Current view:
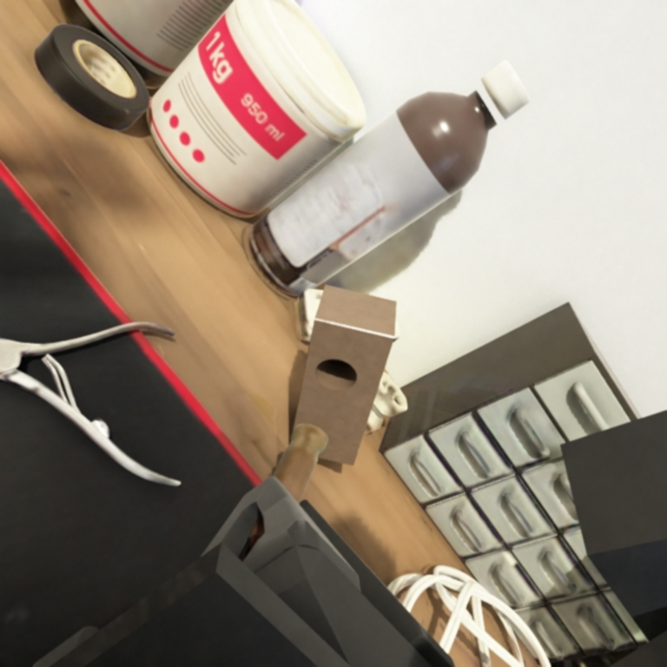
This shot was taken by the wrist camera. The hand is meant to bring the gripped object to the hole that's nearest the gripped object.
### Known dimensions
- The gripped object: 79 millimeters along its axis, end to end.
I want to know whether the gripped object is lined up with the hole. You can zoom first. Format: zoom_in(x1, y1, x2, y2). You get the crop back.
zoom_in(200, 320, 430, 550)
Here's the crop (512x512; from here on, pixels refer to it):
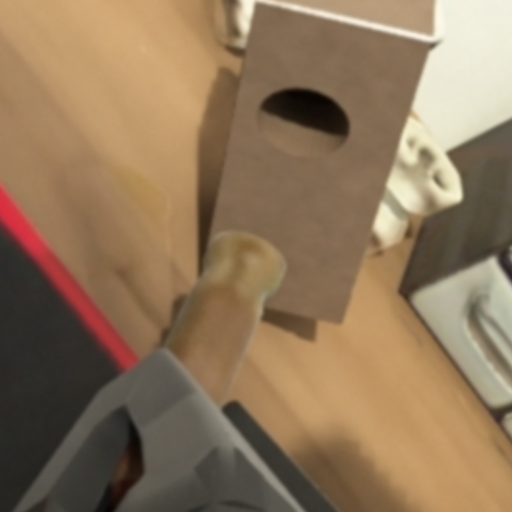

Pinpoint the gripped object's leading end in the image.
(249, 253)

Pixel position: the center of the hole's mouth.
(303, 123)

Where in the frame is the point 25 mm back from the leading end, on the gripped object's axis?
(205, 358)

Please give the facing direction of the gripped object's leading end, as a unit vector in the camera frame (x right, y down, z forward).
[0.28, -0.57, 0.77]

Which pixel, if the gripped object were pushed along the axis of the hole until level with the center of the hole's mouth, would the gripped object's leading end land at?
(277, 138)

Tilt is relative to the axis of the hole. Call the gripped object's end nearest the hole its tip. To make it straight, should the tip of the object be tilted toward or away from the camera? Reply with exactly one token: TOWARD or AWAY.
AWAY

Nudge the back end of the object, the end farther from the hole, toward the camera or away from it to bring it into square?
Toward the camera

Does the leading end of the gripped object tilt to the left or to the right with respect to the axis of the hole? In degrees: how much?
Right, 8°

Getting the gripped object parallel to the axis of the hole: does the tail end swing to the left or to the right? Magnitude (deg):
Right, 8°

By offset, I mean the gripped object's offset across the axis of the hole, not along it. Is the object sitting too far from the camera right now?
Yes

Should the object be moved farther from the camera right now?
No
